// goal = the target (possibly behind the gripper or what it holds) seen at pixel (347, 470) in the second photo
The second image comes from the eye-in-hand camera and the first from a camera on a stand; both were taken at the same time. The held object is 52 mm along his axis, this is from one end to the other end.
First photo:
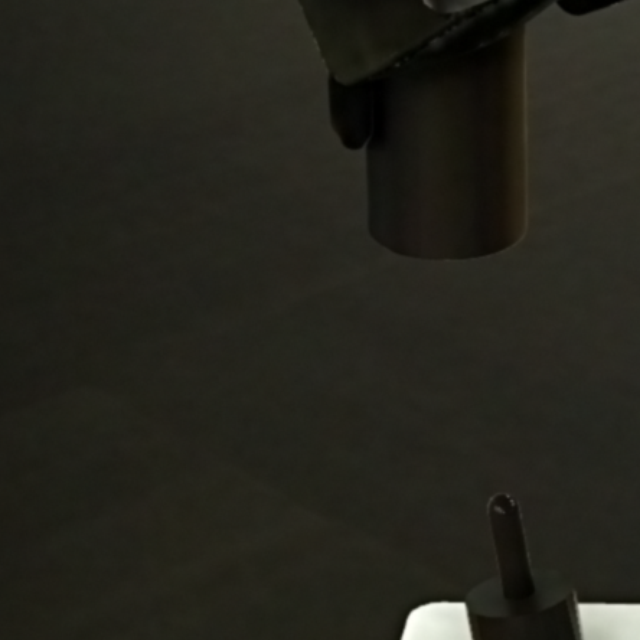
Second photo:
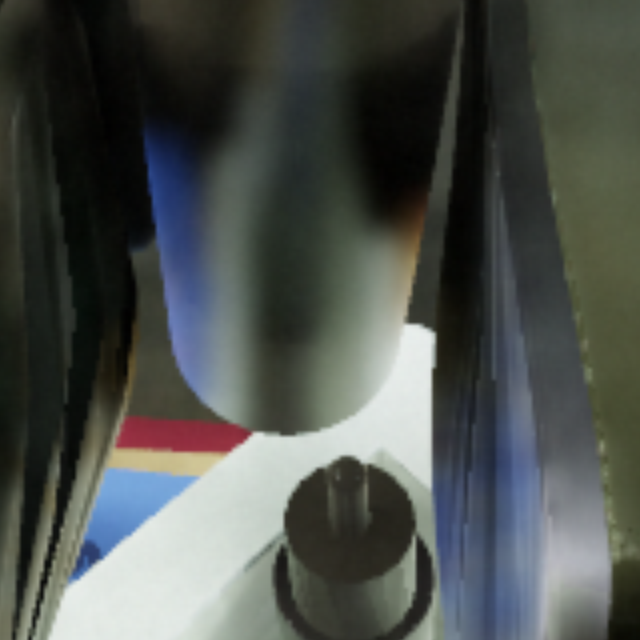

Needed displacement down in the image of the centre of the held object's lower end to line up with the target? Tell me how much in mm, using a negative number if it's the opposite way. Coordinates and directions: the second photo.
1.8

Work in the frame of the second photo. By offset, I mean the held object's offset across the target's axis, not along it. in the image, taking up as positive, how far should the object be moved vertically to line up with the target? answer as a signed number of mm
-1.8 mm

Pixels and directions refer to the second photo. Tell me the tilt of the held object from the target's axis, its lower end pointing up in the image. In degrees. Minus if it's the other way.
-1

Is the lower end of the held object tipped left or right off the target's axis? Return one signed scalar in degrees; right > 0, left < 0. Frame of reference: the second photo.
-1

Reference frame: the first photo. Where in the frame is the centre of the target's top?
x=503, y=496

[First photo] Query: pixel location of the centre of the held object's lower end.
x=448, y=230

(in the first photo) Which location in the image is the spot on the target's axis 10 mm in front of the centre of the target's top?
x=501, y=387

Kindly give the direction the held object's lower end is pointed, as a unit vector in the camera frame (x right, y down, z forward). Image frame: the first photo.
[-0.03, 0.88, 0.48]

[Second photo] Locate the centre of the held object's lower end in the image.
x=286, y=327

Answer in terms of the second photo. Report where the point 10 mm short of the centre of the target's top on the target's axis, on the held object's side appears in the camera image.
x=350, y=430

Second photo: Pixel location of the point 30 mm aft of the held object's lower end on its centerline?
x=290, y=78

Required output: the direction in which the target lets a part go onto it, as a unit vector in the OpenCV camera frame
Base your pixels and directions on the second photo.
[0.05, 0.36, 0.93]

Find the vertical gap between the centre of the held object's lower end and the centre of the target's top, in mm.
24.5 mm

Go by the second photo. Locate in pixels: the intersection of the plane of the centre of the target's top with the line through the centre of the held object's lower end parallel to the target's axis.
x=289, y=443

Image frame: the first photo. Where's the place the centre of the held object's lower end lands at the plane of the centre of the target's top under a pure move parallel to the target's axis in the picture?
x=454, y=505

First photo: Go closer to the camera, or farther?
Farther.

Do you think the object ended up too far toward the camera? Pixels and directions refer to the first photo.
Yes
